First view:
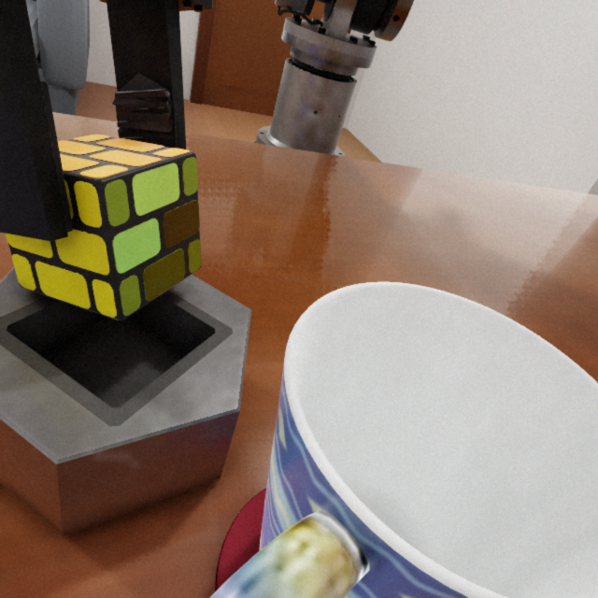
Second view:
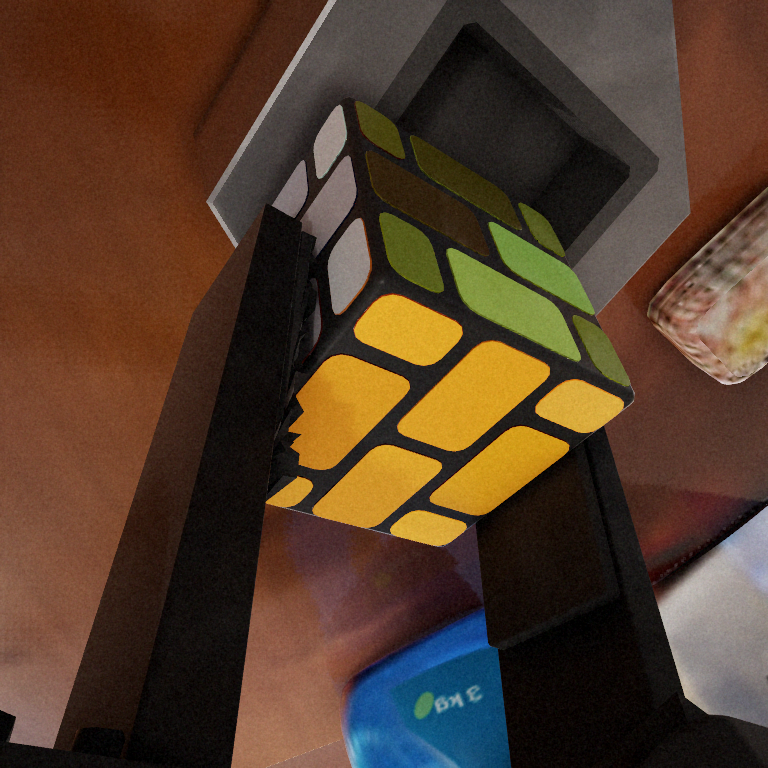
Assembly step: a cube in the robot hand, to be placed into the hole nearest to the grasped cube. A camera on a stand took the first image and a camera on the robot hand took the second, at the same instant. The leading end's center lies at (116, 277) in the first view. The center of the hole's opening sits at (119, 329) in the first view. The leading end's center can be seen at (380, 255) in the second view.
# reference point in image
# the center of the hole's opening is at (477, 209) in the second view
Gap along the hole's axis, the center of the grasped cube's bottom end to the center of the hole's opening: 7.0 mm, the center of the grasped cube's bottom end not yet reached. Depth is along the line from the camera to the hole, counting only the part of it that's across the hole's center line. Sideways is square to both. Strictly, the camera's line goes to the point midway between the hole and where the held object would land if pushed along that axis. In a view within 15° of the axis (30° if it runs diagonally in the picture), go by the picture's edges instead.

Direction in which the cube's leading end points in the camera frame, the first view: [-0.07, 0.86, 0.50]
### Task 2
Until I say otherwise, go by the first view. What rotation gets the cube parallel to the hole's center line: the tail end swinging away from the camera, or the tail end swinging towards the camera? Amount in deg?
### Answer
Towards, 10°
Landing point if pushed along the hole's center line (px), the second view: (372, 241)
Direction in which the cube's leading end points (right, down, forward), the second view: [-0.13, -0.73, 0.67]
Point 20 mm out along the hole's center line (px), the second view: (513, 246)
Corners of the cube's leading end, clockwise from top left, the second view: (344, 87), (551, 217), (405, 370), (213, 292)
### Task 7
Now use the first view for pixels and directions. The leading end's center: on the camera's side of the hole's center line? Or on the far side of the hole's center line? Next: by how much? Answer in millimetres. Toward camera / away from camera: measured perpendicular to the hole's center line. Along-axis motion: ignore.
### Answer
Far side, 25.3 mm
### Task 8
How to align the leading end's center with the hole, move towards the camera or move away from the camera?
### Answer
Towards
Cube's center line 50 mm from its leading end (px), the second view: (418, 434)
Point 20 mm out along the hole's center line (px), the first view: (120, 290)
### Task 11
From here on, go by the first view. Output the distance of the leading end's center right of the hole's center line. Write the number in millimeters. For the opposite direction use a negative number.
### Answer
-1.5
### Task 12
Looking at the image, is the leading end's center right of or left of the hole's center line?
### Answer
Left
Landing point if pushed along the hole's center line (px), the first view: (116, 290)
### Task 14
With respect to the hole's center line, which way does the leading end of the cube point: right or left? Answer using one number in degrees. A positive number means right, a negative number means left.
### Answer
9
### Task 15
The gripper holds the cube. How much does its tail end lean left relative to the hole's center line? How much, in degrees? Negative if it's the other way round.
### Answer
9
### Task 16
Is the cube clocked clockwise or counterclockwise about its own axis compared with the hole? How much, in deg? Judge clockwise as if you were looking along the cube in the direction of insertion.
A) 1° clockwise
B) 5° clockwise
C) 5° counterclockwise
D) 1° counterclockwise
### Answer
C
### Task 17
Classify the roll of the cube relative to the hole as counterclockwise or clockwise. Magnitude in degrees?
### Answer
Counterclockwise, 5°
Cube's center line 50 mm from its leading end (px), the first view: (98, 160)
